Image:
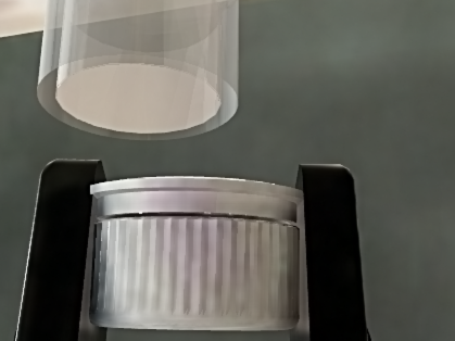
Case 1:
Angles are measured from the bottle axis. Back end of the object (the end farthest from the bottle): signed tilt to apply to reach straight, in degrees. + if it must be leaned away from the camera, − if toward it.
-11.7°

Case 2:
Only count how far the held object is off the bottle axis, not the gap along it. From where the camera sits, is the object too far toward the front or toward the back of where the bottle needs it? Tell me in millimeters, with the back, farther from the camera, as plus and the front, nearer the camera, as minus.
-6 mm

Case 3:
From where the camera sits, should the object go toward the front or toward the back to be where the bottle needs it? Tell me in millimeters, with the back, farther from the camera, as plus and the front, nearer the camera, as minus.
+6 mm

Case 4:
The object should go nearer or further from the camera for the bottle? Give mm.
Further, 6 mm.

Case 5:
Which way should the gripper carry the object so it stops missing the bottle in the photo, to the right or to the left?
It should carry it to the left.
